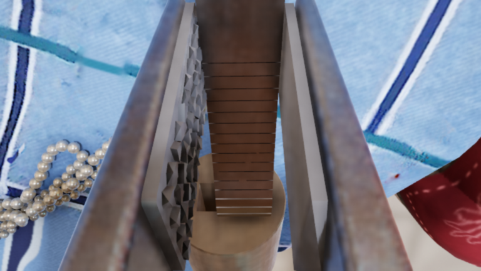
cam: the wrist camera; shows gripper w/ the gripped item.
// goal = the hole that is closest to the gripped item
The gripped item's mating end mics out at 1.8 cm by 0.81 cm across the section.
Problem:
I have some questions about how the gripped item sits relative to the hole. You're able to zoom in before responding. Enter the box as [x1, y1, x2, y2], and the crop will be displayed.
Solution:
[80, 1, 350, 271]
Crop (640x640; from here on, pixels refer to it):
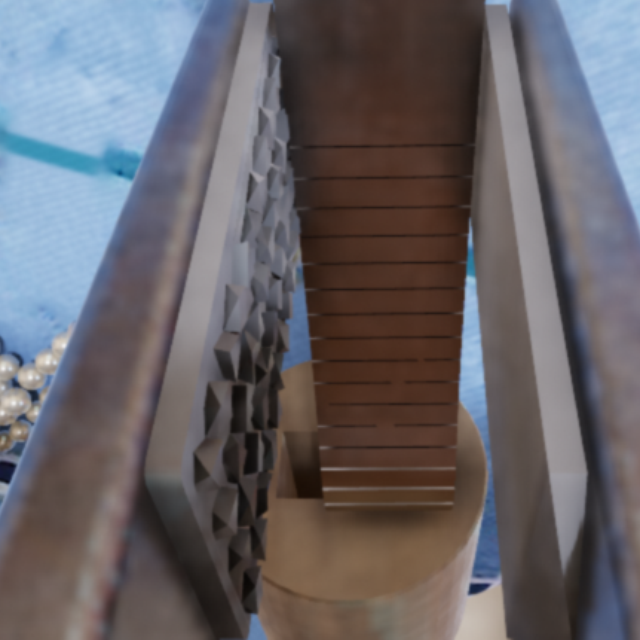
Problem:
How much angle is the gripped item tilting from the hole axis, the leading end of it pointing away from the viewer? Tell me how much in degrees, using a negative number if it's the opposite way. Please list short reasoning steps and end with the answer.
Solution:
If it were straight, the gripped item would be seen about 25° from end-on
It's seen about 39° from end-on
Its rear end leans 39 - 25 = 14° away from the viewer, so its leading end points toward the viewer
Answer: -14
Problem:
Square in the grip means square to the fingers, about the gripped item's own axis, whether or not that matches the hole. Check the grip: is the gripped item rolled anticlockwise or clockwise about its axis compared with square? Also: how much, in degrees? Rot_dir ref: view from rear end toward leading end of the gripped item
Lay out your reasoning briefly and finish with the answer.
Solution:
Across its leading end, its midline runs from x=327, y=503 to x=450, y=502
Square in the fingers, that would run from x=327, y=503 to x=450, y=503
So it's rolled about 1° anticlockwise
Answer: anticlockwise, 1°
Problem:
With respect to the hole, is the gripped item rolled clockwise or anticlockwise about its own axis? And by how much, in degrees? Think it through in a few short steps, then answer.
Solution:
Across its leading end, its midline runs from x=327, y=503 to x=450, y=502
Matched to the hole, that would run from x=327, y=502 to x=450, y=503
So it's rolled about 1° anticlockwise
Answer: anticlockwise, 1°
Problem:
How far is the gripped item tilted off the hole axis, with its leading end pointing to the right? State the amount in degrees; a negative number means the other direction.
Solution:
-1
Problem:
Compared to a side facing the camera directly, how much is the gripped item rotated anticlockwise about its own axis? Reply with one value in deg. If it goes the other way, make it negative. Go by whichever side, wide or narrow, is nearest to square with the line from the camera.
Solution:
-1
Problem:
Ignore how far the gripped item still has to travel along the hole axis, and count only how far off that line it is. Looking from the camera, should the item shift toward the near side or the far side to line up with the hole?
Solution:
Far side
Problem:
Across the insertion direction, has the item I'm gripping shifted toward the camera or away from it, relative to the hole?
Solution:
It has shifted toward the camera.
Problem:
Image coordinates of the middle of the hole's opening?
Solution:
x=349, y=464
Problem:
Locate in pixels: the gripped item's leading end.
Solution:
x=389, y=503
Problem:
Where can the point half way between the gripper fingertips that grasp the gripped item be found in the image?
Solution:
x=382, y=110
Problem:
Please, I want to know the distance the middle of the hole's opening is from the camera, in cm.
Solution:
12.6 cm
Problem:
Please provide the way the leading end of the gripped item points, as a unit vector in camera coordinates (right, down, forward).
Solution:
[0.02, 0.78, 0.63]
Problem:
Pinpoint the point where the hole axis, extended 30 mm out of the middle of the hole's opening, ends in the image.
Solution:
x=337, y=348
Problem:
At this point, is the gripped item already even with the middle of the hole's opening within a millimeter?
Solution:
yes
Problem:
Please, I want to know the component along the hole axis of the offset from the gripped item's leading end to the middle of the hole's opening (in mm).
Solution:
0.1 mm
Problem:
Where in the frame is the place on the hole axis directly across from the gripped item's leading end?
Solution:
x=349, y=464
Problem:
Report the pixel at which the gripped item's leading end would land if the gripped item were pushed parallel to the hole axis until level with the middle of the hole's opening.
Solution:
x=389, y=503
